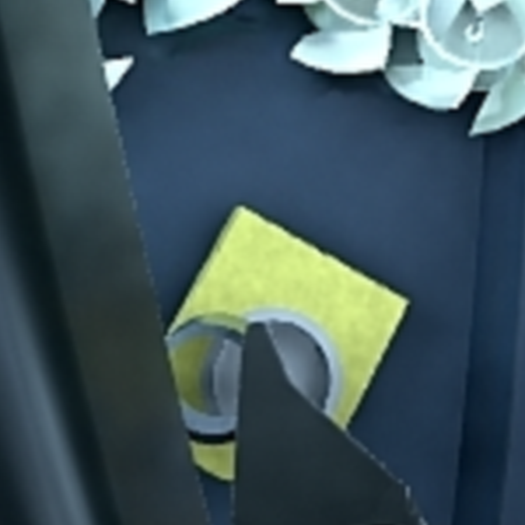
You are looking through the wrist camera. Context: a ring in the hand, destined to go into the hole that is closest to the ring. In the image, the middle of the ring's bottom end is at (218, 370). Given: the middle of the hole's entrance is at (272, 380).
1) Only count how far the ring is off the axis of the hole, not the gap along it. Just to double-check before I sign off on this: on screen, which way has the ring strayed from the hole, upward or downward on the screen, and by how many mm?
Upward, 2.6 mm

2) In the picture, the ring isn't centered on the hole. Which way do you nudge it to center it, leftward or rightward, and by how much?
Rightward, 12.8 mm

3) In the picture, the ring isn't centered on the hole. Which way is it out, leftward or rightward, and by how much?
Leftward, 12.8 mm

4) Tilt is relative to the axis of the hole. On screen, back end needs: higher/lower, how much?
Higher, 11°

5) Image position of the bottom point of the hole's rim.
(272, 440)

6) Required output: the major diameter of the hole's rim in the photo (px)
121 px

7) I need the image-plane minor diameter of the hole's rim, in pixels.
117 px

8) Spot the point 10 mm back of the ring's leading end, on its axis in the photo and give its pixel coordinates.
(210, 383)

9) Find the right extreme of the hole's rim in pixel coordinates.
(331, 379)

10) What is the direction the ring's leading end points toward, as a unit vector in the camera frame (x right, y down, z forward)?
[0.11, -0.20, 0.97]

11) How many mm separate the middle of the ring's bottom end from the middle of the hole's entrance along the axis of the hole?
Unclear from nearly end-on: about 0 to 14 mm. A side view would help.

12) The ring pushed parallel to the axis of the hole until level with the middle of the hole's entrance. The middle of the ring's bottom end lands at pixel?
(212, 368)

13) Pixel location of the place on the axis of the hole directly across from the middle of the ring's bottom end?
(281, 383)

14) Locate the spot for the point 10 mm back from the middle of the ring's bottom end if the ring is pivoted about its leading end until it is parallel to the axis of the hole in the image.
(227, 373)
